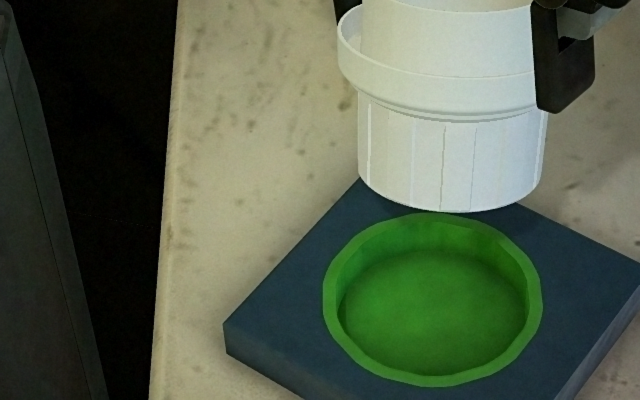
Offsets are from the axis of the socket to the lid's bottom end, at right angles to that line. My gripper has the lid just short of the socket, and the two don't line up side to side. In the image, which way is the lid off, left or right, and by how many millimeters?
Right, 4.1 mm
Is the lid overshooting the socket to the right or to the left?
right
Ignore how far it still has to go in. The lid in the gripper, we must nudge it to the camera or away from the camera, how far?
To the camera, 31.8 mm.
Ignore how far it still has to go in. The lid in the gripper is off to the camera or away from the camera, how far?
Away from the camera, 31.8 mm.
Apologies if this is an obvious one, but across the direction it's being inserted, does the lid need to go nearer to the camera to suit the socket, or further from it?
nearer
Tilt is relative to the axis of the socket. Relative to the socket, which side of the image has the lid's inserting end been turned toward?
Left
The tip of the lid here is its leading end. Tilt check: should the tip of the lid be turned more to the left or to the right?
right
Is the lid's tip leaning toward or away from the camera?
It's leaning toward the camera.
